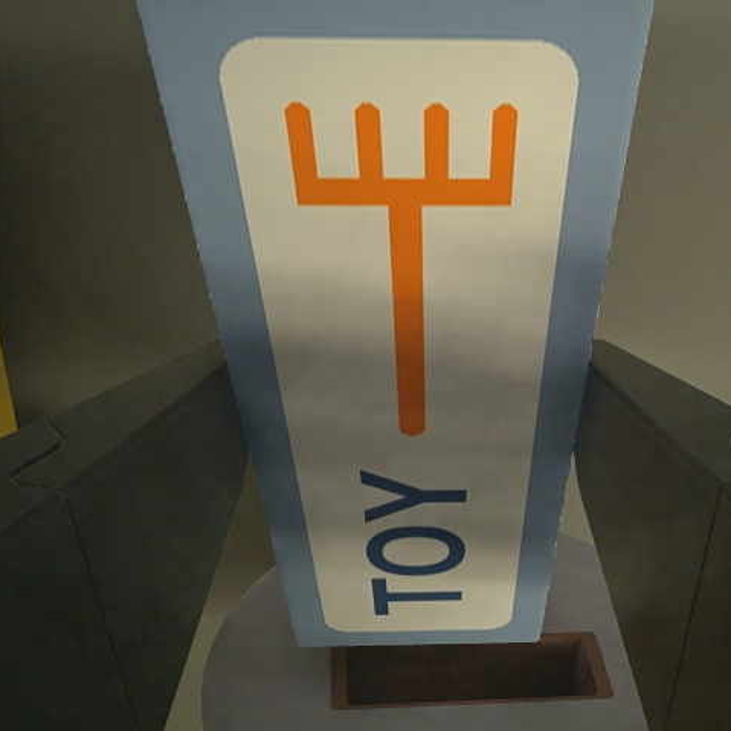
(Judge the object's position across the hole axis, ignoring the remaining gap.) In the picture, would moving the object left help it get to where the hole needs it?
No
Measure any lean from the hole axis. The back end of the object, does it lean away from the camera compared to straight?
No
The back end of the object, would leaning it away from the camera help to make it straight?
Yes
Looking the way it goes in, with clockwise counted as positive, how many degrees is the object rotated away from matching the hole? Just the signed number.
+4
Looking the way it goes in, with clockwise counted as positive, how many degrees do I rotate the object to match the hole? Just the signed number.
-4
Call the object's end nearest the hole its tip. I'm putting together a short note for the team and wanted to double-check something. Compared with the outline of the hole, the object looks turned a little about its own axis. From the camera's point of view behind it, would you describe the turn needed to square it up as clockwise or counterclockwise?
Counterclockwise
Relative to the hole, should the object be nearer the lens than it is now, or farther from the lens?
Farther
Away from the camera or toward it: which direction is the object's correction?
Away from the camera.
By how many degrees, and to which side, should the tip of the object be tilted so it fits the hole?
2° to the left
